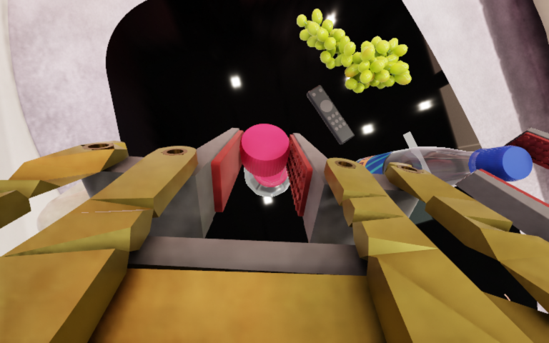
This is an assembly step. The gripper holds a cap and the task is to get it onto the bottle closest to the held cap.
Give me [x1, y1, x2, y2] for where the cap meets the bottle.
[210, 100, 310, 200]
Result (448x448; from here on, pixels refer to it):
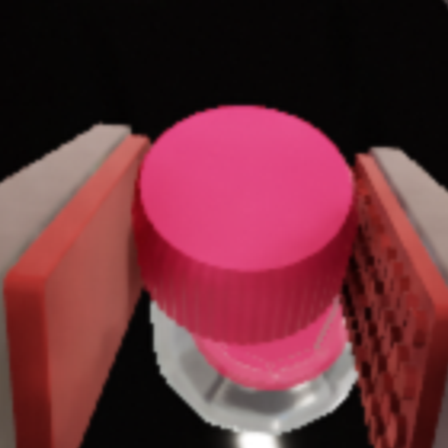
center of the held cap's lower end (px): (243, 254)
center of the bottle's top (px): (274, 297)
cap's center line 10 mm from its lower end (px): (245, 211)
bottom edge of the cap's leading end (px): (244, 345)
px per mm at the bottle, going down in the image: 6.0
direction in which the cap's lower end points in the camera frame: [-0.08, 0.50, 0.86]

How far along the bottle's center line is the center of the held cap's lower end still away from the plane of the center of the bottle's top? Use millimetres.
Unclear when looking along the axis: roughly 6 to 19 mm. A side view would help.
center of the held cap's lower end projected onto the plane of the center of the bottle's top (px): (243, 266)
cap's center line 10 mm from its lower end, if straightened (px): (243, 243)
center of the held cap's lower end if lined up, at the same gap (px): (278, 289)

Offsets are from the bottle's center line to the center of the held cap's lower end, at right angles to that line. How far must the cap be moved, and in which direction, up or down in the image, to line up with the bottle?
5.2 mm down

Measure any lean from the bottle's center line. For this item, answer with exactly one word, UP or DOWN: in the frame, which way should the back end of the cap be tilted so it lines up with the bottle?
DOWN

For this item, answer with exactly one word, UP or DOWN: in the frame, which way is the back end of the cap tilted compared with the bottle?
UP
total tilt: 26.6 degrees
